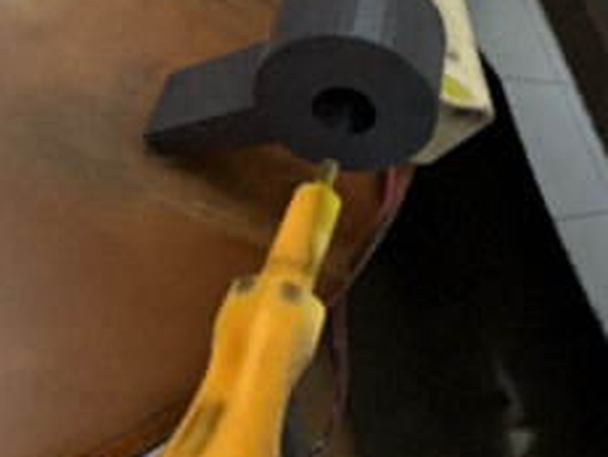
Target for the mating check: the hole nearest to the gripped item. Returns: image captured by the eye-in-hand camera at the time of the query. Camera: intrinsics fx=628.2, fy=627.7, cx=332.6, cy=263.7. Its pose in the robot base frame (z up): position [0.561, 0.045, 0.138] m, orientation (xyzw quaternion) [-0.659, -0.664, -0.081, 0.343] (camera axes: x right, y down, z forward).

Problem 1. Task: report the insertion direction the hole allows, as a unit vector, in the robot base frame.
[-0.95, 0.33, 0.00]
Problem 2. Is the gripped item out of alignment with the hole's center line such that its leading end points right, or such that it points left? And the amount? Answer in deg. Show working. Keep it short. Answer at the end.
Leading end at [330, 164]
50 mm back along its center line: [266, 342]
If it were straight, that would be at [289, 348]
The difference has a component of 24.2 px left
At about 4.83 px/mm, that's 24.2 / 4.83 = 5.0 mm
Its tail end leans asin(5.0 / 50) = 6° that way, so its leading end points right
Answer: 6 deg right
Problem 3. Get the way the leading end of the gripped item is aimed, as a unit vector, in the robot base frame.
[-0.91, 0.41, 0.05]
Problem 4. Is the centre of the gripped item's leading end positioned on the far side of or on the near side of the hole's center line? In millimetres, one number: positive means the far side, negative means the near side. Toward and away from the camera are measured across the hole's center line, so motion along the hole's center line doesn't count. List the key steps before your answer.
Leading end at [330, 164], hole at [343, 112]
Gap along the axis ≈ 18.4 mm
Pushed straight in, it lands at [342, 111]
Its miss has a component of 0.2 px to the near side
Scale that way ≈ 2.73 px/mm
Offset = 0.2 / 2.73 = 0.1 mm
Answer: -0.1
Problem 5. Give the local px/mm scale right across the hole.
3.8
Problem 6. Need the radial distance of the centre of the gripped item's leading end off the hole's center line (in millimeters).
0.3
